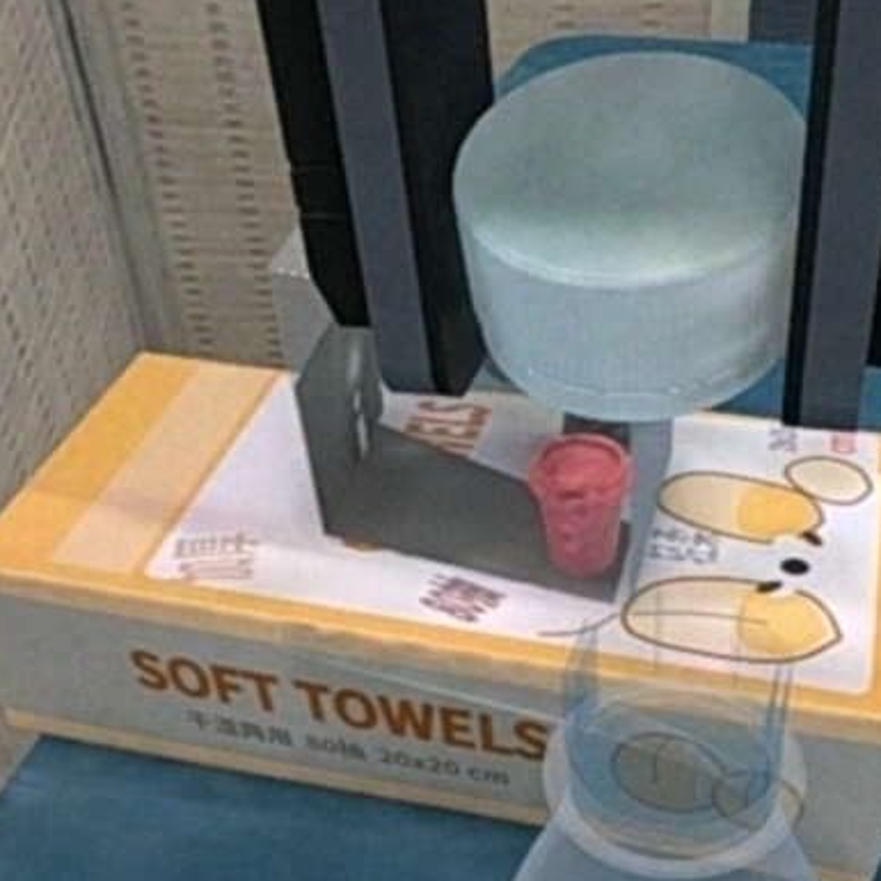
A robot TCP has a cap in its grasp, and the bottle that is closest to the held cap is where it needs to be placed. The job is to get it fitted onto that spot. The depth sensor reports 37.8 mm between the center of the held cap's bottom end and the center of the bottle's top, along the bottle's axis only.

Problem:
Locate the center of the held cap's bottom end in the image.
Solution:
(639, 304)

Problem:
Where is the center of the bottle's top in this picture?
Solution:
(678, 663)

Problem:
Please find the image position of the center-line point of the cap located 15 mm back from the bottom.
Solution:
(631, 171)

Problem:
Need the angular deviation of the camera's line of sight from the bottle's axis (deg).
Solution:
47 degrees

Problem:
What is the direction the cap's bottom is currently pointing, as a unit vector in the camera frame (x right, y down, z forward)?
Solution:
[0.09, 0.52, 0.85]

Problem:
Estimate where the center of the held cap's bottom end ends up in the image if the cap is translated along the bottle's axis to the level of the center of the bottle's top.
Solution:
(635, 604)

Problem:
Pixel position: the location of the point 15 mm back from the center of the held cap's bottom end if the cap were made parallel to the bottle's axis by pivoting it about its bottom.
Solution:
(642, 148)

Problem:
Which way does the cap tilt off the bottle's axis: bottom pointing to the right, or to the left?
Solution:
right

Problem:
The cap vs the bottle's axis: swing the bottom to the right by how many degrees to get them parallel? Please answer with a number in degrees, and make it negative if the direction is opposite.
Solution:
-3

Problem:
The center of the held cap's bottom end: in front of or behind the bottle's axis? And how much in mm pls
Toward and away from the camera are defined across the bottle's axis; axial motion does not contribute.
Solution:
behind, 9.7 mm

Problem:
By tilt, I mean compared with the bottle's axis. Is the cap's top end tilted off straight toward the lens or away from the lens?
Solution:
Toward the lens, 14 degrees.

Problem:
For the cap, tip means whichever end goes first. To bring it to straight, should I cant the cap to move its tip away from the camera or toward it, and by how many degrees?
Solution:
Tip toward the camera, 14°
